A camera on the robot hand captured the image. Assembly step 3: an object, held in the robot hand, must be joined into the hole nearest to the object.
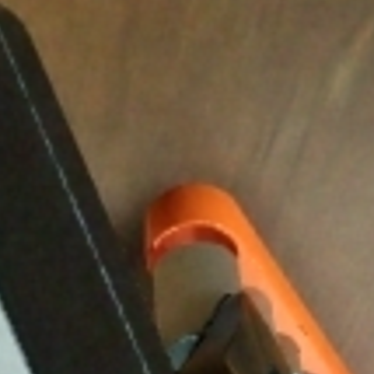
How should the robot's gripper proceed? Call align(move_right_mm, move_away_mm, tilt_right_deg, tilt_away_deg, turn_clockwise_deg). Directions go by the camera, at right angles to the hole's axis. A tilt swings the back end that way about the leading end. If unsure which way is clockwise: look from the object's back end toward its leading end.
align(0.0, 0.0, 0, -6, 0)
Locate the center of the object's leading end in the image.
(196, 268)
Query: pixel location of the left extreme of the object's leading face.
(153, 272)
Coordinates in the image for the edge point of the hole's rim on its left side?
(151, 262)
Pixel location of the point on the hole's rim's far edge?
(197, 289)
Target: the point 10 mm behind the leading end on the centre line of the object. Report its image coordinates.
(200, 311)
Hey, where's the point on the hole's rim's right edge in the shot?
(238, 254)
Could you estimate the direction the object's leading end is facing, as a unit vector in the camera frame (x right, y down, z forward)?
[-0.05, -0.72, 0.70]
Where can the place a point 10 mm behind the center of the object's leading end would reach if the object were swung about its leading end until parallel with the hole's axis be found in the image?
(199, 307)
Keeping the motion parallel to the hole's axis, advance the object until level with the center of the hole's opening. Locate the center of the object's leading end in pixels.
(195, 258)
